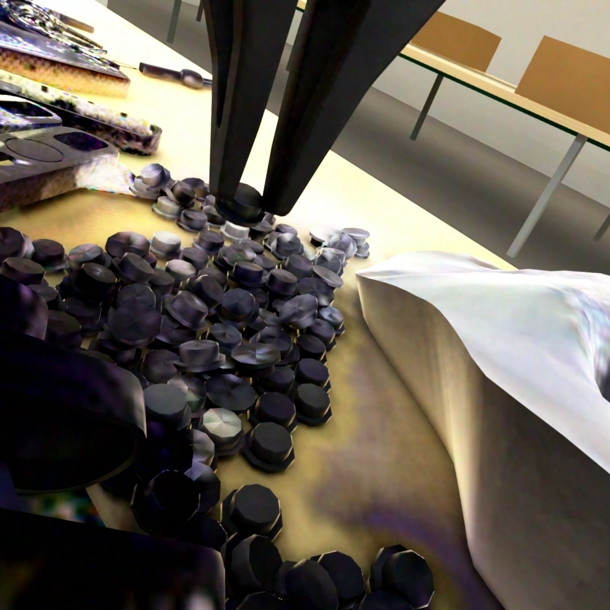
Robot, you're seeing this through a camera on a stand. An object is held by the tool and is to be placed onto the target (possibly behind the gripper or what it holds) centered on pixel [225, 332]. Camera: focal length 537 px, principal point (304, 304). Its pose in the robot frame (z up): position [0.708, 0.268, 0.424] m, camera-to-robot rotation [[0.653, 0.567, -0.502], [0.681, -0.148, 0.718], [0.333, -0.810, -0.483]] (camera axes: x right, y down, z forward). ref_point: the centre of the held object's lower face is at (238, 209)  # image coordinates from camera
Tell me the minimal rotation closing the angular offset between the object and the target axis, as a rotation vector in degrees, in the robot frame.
[-5, -12, 0]

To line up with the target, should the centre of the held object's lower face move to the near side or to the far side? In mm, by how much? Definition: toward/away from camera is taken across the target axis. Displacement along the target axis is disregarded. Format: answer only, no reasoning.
near side, 1.7 mm

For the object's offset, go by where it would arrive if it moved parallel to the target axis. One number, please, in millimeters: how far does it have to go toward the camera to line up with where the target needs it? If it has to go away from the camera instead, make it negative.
+1.7 mm

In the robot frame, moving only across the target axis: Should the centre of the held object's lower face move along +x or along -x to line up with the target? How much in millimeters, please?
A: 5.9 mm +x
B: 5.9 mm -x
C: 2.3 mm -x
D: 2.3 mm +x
A

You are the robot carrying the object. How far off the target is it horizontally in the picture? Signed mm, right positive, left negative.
-6.6 mm

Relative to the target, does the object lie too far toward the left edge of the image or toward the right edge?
It lies too far toward the left edge.

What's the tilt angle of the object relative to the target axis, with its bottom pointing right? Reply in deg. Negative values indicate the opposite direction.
-6

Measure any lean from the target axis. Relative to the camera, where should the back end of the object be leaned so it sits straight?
Away from the camera

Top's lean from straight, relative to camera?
12° toward the camera.

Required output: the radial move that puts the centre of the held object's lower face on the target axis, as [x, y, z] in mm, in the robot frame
[5.9, 3.4, 0.0]
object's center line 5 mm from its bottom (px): (245, 193)
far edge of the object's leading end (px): (243, 196)
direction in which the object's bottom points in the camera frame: [-0.41, 0.66, 0.63]
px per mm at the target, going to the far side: 2.0

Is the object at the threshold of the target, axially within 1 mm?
no
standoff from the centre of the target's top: 35.2 mm
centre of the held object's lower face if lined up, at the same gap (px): (263, 220)
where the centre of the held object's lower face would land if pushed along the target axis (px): (204, 322)
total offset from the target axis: 6.8 mm
